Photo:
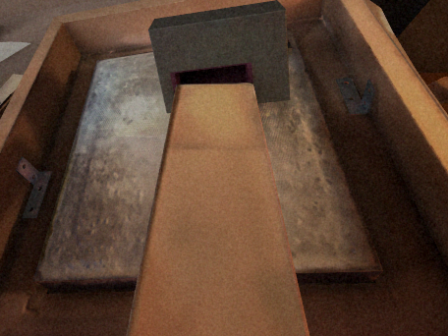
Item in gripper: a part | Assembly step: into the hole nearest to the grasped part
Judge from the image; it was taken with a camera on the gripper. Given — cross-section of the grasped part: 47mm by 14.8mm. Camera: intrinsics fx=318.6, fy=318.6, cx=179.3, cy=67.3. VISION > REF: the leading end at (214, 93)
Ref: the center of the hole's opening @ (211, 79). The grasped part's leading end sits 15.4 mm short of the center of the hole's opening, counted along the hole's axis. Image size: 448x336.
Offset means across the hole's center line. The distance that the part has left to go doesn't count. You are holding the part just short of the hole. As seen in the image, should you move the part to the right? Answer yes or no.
No
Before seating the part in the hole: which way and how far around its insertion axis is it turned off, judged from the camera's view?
clockwise 6°
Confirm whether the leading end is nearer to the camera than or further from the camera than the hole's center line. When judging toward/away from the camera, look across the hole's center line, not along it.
Further
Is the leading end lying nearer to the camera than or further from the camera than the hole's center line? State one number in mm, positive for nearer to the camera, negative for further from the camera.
-2.1
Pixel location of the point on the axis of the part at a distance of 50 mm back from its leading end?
(215, 143)
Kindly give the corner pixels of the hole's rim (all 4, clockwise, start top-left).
(174, 73), (246, 64), (248, 85), (178, 93)
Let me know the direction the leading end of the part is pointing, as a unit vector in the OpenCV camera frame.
[0.08, -0.41, 0.91]
